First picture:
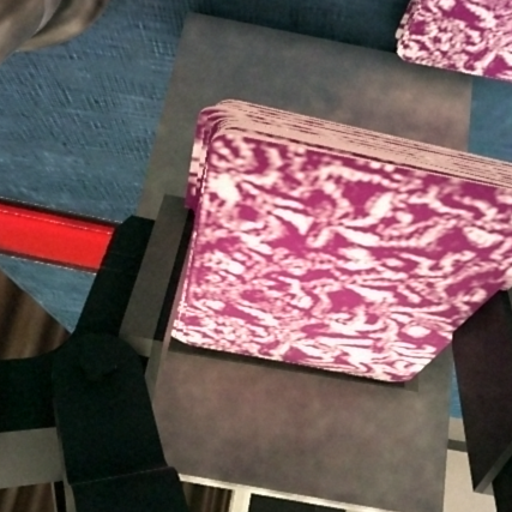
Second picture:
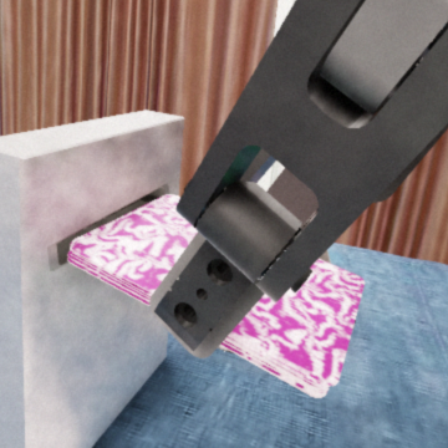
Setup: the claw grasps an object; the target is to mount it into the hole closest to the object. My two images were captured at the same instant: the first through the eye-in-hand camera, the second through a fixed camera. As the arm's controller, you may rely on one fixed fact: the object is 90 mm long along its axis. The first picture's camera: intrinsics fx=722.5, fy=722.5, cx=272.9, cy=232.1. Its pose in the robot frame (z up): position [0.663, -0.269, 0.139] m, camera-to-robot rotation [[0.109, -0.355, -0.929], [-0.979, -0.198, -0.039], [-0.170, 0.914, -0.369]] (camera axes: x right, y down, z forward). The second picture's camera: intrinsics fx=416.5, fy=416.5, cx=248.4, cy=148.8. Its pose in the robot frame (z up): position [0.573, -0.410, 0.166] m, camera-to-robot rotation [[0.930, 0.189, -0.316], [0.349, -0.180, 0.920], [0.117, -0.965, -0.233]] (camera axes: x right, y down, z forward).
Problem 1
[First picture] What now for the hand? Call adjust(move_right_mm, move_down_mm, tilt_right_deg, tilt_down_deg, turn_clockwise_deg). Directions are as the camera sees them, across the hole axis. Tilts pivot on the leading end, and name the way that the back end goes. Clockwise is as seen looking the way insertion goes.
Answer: adjust(-0.3, -0.5, -4, 8, 0)
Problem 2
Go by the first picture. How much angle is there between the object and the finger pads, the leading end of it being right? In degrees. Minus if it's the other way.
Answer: -0.5
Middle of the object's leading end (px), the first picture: (285, 351)
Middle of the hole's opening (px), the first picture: (283, 351)
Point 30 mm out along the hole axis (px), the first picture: (299, 322)
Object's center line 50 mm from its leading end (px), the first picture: (335, 266)
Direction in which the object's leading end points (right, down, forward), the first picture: [-0.18, 0.47, 0.86]
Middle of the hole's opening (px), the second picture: (121, 218)
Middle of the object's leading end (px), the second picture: (124, 219)
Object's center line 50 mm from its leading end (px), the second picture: (239, 275)
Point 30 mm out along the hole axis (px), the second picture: (190, 238)
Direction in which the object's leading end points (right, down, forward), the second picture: [-0.88, -0.33, 0.33]
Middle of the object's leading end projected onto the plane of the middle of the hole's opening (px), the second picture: (120, 218)
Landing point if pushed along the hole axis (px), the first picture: (284, 353)
